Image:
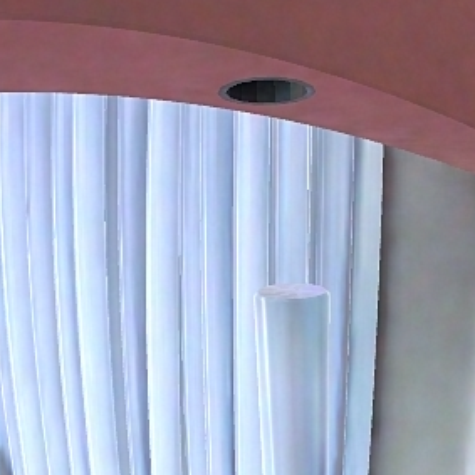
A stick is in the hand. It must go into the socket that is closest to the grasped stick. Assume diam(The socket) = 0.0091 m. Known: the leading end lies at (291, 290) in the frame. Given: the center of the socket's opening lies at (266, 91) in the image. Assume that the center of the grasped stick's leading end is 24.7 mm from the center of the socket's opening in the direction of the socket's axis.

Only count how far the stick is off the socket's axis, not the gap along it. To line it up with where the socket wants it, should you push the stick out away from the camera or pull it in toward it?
Push out

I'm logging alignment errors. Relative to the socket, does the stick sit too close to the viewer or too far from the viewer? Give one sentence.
It sits too close to the viewer.

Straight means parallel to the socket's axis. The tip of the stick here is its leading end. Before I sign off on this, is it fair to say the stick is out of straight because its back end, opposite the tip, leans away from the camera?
Yes

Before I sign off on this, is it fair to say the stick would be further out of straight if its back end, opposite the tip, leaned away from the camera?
Yes

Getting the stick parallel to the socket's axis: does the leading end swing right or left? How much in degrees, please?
Right, 1 deg
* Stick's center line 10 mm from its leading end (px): (293, 377)
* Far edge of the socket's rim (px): (267, 103)
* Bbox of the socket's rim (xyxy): [226, 79, 306, 103]
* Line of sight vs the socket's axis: 71 deg
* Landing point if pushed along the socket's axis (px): (288, 70)
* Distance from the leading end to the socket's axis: 8 mm
